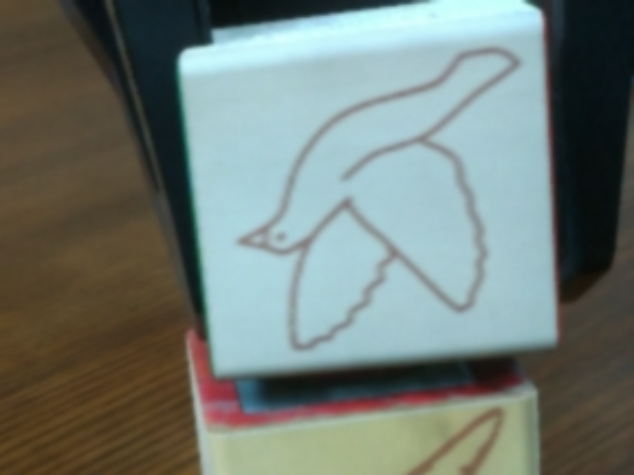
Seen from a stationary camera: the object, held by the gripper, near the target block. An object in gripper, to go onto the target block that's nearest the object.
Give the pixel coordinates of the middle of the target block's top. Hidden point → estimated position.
x=346, y=355

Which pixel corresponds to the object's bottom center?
x=377, y=330

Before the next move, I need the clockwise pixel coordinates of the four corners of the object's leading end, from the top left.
x=228, y=308, x=521, y=280, x=562, y=357, x=211, y=388

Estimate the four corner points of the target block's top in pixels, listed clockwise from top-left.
x=182, y=325, x=465, y=287, x=543, y=391, x=205, y=435

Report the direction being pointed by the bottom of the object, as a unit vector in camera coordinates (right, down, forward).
[0.13, 0.95, 0.29]

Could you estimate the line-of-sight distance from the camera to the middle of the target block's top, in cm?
15.6 cm

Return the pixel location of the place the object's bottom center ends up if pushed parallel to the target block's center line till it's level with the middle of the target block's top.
x=379, y=350

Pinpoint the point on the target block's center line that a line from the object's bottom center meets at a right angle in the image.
x=344, y=334

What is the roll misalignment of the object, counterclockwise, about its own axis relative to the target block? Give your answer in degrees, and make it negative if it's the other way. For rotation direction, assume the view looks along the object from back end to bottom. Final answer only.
-8

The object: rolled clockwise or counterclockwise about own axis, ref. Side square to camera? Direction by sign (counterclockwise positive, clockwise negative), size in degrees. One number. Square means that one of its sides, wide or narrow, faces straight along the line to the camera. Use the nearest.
1

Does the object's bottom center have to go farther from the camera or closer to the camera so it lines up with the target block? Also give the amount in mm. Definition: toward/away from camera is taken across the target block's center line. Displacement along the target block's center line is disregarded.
0.5 mm closer

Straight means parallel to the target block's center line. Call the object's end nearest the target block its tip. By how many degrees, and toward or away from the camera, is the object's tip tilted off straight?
6 degrees, toward the camera.

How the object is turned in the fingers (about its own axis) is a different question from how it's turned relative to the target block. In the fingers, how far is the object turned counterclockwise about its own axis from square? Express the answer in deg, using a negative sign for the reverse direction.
-7
